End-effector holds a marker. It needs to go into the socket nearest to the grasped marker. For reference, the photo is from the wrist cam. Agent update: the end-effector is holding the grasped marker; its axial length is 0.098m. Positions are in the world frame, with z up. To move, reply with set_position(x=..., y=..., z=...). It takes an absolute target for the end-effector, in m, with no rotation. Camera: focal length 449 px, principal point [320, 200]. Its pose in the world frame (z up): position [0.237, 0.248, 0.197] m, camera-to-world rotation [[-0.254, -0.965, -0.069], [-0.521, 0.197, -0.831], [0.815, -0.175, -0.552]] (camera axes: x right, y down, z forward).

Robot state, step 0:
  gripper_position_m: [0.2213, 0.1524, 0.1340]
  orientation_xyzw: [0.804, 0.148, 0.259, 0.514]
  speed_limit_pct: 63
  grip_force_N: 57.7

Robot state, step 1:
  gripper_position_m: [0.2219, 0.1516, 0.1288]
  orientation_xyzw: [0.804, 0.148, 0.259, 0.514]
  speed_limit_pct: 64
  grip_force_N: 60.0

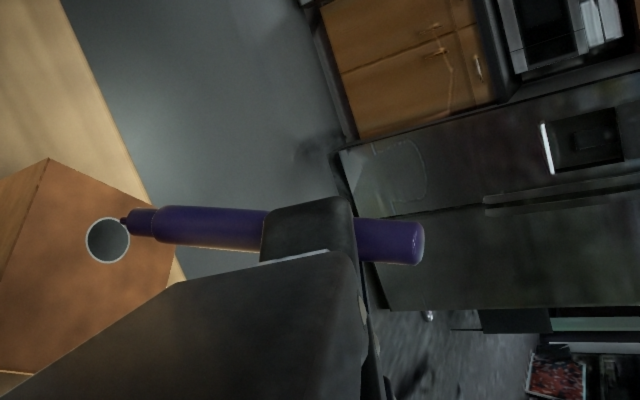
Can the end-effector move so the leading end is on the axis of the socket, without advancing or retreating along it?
set_position(x=0.2165, y=0.1504, z=0.1288)

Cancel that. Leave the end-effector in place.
set_position(x=0.2219, y=0.1516, z=0.1288)

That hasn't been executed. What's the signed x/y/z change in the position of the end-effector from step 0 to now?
[0.0006, -0.0008, -0.0052]

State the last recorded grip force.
60.0 N
